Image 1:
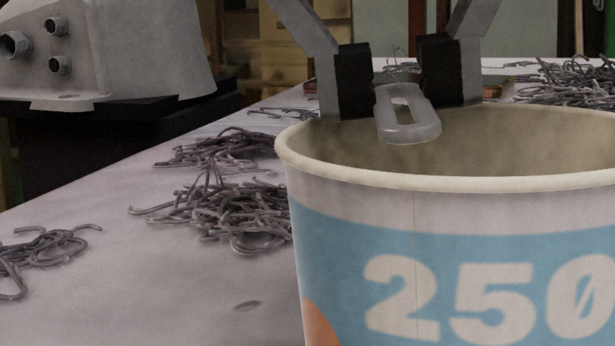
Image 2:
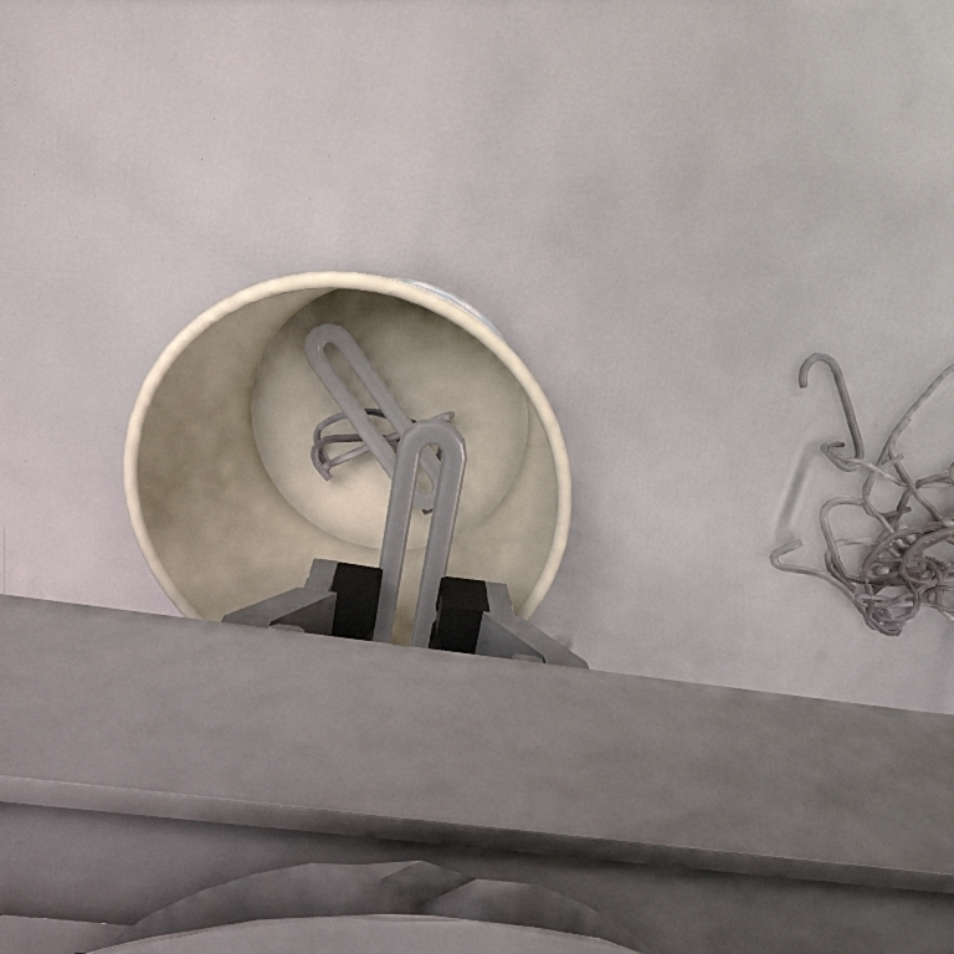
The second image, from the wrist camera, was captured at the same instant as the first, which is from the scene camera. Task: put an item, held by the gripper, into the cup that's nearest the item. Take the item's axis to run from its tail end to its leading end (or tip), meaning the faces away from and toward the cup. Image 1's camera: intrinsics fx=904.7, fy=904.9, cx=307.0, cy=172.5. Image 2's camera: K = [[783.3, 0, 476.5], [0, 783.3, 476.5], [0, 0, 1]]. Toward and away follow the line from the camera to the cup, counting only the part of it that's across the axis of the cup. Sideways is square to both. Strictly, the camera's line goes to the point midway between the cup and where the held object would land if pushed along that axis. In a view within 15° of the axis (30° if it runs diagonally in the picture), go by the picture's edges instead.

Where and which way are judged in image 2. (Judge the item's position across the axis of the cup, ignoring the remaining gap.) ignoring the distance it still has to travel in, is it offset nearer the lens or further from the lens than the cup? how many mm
further from the lens, 3.4 mm
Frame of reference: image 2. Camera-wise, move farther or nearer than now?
Nearer
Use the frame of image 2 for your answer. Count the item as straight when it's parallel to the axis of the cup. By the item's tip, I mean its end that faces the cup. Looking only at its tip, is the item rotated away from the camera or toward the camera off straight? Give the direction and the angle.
Away from the camera, 3°
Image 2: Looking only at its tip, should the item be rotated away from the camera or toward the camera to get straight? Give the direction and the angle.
Toward the camera, 3°
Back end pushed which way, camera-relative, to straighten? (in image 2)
Away from the camera.
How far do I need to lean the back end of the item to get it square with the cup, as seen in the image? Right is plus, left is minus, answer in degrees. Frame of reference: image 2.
-5°
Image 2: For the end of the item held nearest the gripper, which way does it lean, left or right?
right
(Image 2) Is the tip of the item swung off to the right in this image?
No.
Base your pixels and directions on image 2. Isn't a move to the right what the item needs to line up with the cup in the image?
No
